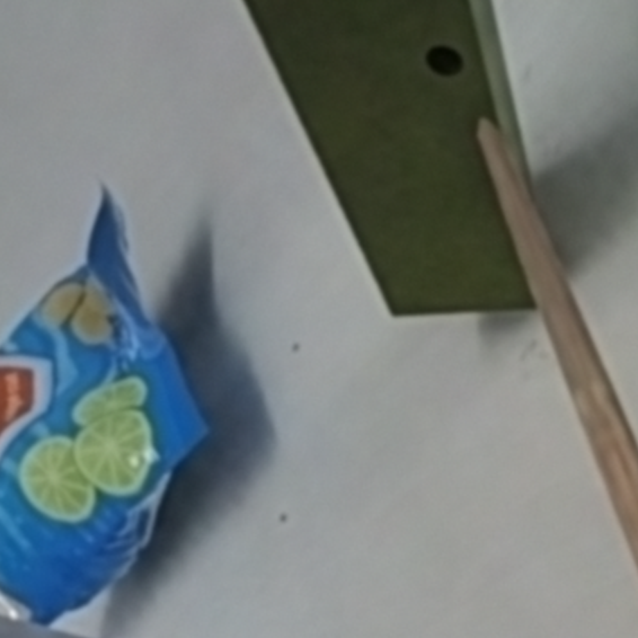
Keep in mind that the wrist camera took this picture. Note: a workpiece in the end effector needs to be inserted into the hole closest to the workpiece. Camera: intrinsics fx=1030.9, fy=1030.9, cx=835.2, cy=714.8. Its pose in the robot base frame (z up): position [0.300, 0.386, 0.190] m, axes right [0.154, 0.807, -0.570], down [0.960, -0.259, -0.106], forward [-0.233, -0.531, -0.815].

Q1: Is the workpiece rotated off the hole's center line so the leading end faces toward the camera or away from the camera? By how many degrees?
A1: Away, 9°

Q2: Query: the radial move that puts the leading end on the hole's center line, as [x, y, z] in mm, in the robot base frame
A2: [0.0, -1.0, 6.4]

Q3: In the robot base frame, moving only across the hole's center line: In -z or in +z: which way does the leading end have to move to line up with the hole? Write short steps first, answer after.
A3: Move right ≈ -5.6 mm, along [0.00, 0.63, -0.77]
Move away from the camera ≈ -3.2 mm, along [0.00, -0.77, -0.63]
z: -5.6 × -0.77 + -3.2 × -0.63 = 6.3 mm
Answer: +z

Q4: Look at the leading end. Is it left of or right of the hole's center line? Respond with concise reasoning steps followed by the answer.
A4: Leading end at [483, 121], hole at [444, 61]
Gap along the axis ≈ 8.8 mm
Pushed straight in, it lands at [479, 80]
Its miss has a component of 33.9 px right
Scale that way ≈ 6.06 px/mm
Offset = 33.9 / 6.06 = 5.6 mm
Answer: Right

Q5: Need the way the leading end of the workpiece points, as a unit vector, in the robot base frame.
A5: [-0.97, -0.25, 0.06]

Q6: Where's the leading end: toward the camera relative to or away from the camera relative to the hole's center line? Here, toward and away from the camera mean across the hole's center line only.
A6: Away

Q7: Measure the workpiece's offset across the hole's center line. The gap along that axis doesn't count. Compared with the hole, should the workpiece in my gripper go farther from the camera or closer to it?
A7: It should go closer to the camera.

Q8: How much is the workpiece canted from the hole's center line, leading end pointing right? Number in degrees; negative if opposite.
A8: -12

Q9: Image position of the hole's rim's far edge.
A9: [446, 76]

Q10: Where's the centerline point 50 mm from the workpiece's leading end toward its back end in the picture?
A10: [569, 336]

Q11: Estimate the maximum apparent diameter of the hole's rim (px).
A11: 38 px

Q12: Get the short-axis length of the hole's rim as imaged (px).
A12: 28 px

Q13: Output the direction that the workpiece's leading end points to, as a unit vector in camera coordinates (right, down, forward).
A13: [-0.38, -0.87, 0.31]

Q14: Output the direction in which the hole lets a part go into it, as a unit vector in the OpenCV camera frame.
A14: [-0.15, -0.96, 0.23]

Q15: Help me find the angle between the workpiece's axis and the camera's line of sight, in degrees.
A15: 39°

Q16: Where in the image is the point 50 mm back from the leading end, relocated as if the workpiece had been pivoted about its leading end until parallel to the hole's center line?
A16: [506, 372]
